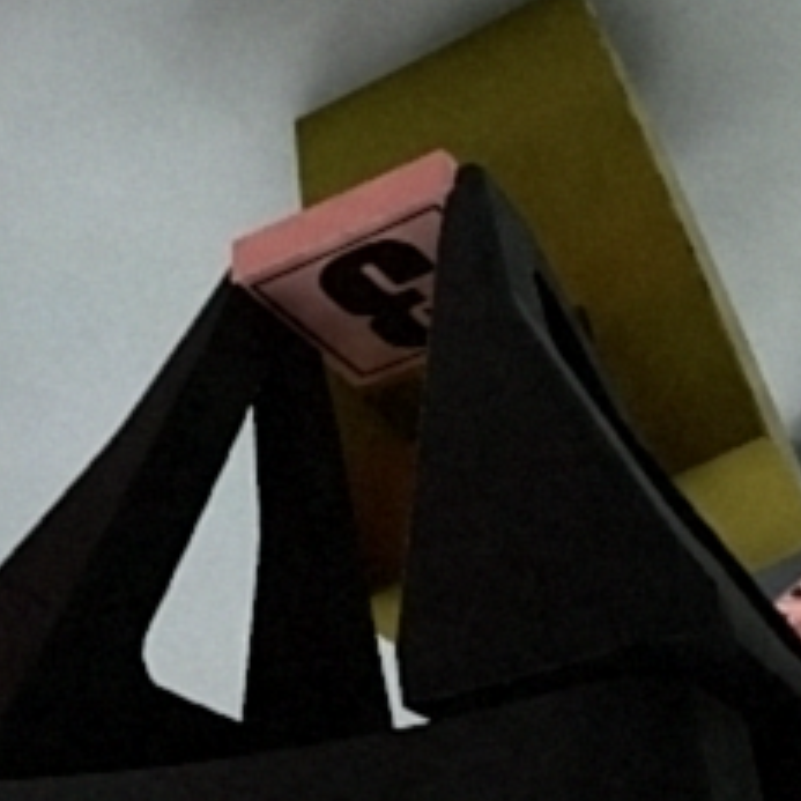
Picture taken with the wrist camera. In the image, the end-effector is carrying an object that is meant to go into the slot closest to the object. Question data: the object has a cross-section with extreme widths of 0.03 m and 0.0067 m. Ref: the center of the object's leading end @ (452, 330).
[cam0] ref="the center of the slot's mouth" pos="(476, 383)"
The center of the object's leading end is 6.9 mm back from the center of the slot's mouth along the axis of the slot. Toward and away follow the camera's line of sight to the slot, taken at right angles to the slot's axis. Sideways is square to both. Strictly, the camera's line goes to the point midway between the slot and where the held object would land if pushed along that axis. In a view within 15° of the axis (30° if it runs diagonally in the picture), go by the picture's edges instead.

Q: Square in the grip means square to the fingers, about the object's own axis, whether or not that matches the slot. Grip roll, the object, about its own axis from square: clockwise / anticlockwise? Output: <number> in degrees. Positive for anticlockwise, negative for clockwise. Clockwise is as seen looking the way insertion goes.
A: 1

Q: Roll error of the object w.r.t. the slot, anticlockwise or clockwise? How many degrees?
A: clockwise, 4 degrees

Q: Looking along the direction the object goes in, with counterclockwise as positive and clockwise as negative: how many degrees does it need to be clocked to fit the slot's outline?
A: 4°

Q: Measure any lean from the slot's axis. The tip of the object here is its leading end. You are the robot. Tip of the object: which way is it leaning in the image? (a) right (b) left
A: a

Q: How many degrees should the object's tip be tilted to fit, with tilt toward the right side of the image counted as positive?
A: -4°

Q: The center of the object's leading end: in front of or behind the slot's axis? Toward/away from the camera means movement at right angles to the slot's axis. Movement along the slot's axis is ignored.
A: behind

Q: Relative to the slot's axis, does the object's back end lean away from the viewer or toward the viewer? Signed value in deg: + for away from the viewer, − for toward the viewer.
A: -3
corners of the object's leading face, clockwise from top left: (354, 348), (549, 268), (558, 309), (358, 388)
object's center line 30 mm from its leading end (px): (333, 217)
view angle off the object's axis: 40 degrees
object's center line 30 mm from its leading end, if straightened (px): (340, 200)
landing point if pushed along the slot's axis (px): (474, 355)
